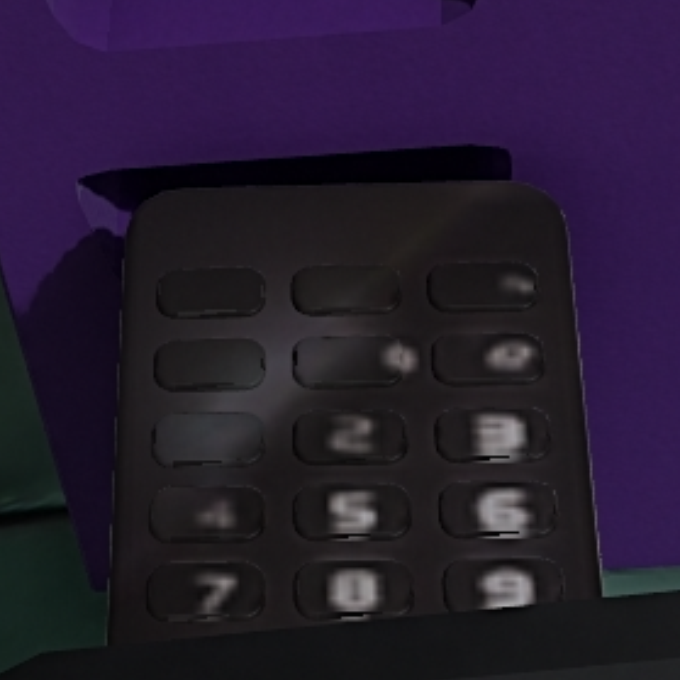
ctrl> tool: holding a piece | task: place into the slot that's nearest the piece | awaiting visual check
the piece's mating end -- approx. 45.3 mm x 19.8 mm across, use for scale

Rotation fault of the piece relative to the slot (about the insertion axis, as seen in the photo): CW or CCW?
CW

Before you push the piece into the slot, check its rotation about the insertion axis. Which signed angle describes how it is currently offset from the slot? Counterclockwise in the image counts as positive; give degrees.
-5°

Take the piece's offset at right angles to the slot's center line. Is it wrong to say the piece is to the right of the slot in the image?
No

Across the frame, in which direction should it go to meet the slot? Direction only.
left

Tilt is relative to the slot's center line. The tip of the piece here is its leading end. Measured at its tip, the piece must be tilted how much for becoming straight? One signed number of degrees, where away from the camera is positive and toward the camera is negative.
+4°

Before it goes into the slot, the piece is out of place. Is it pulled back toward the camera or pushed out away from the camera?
Pulled back

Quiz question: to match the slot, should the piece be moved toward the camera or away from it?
Away from it
